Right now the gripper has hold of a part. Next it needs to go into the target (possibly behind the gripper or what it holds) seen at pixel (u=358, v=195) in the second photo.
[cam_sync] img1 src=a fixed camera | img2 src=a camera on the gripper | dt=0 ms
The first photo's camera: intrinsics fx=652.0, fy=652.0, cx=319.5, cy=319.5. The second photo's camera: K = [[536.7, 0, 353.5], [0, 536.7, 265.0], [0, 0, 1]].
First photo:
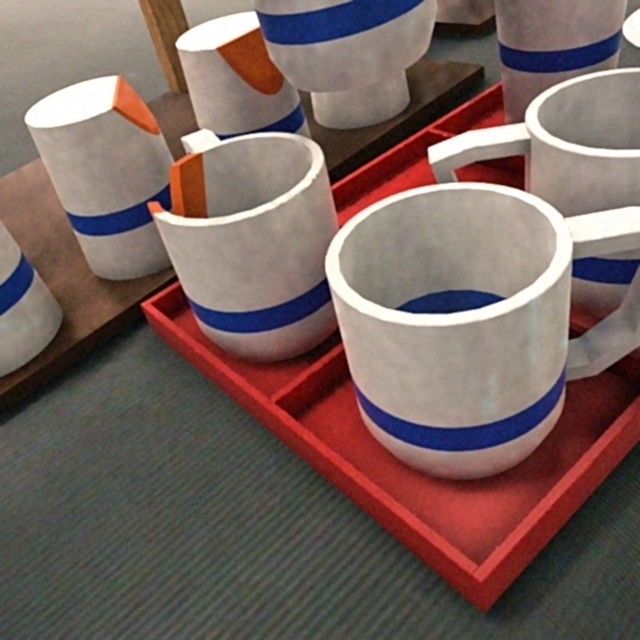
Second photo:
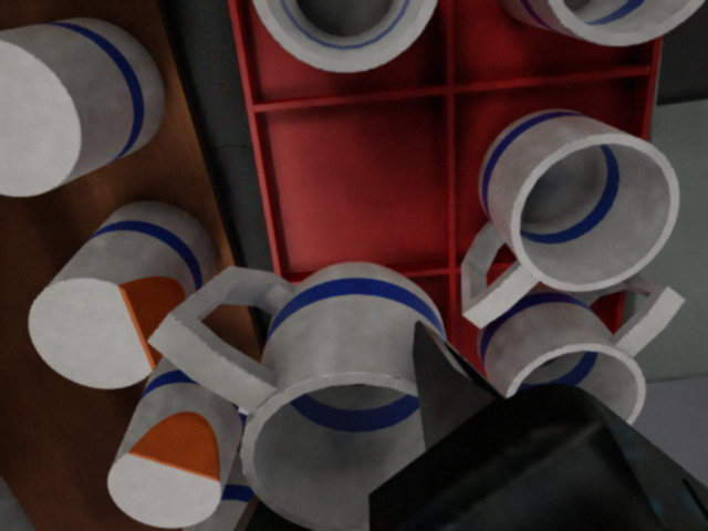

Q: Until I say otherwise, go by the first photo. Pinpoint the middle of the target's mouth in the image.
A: (434, 187)

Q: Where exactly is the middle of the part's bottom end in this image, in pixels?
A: (357, 59)

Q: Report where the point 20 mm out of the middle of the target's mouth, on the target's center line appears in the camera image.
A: (429, 142)

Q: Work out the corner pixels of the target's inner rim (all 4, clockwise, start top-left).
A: (306, 206), (427, 130), (572, 168), (443, 265)

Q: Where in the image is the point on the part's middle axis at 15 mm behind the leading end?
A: (347, 13)

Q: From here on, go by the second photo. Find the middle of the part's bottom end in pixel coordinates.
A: (356, 324)

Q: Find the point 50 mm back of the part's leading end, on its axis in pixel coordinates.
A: (356, 438)

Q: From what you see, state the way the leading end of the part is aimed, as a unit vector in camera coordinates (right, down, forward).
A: [0.00, -0.48, 0.88]

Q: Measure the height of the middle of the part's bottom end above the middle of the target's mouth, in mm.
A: 61.1 mm

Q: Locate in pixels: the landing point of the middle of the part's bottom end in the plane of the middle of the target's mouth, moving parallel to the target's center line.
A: (353, 251)

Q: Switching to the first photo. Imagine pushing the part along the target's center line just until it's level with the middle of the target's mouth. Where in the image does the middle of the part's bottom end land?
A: (383, 214)

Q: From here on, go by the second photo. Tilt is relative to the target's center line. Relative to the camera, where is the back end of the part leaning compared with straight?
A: Away from the camera

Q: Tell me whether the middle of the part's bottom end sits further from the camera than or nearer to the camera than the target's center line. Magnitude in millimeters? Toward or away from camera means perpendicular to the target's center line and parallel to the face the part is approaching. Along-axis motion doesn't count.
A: Further, 25.3 mm

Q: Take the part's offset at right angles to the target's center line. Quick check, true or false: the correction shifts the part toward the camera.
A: True

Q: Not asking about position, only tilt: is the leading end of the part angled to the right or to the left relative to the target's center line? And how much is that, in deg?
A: Right, 1°
